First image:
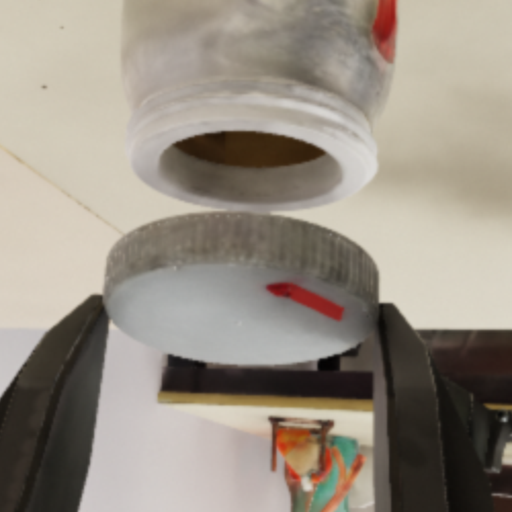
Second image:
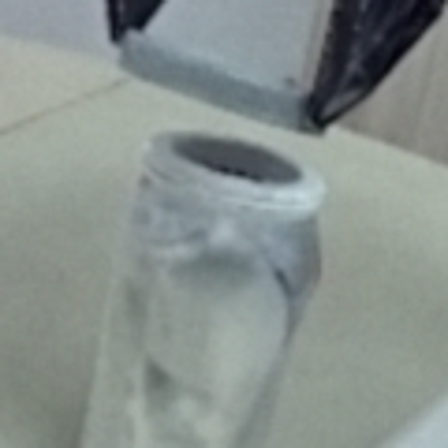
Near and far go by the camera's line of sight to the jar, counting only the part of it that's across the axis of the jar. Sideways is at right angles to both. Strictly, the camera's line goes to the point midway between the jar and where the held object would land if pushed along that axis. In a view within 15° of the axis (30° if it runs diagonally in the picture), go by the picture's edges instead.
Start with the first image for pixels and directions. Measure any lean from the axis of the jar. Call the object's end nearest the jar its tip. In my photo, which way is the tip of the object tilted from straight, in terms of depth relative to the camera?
Away from the camera

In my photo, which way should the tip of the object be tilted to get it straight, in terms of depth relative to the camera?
Toward the camera

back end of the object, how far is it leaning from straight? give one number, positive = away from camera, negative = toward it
-10°

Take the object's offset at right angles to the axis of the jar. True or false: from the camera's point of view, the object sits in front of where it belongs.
False

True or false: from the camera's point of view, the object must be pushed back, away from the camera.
False
